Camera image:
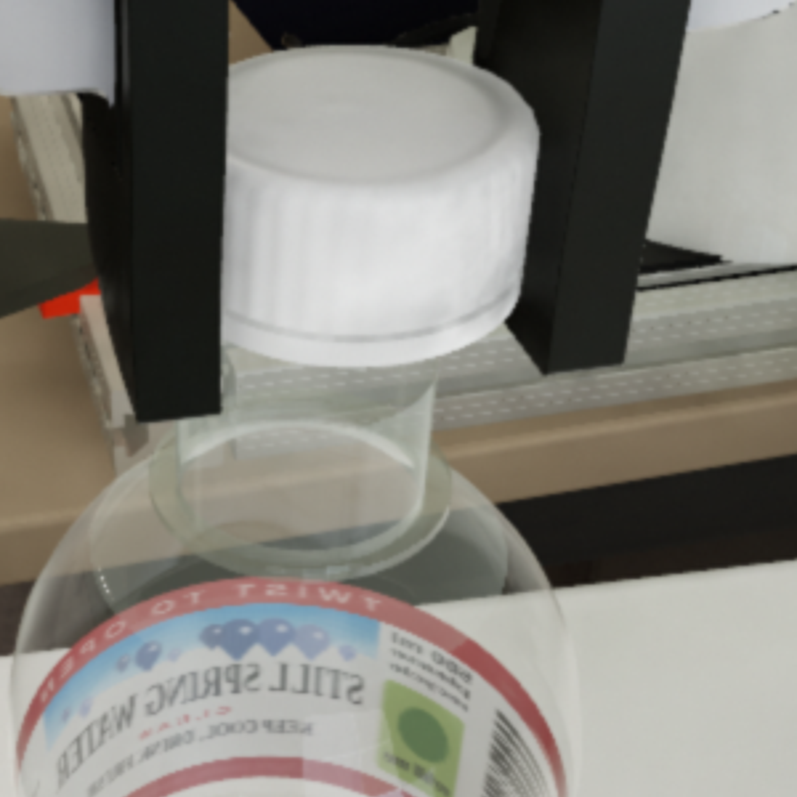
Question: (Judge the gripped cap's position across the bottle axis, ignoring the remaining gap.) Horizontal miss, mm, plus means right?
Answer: 3.1 mm
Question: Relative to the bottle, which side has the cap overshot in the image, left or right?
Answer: Right
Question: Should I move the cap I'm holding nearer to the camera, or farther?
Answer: I should move it farther.
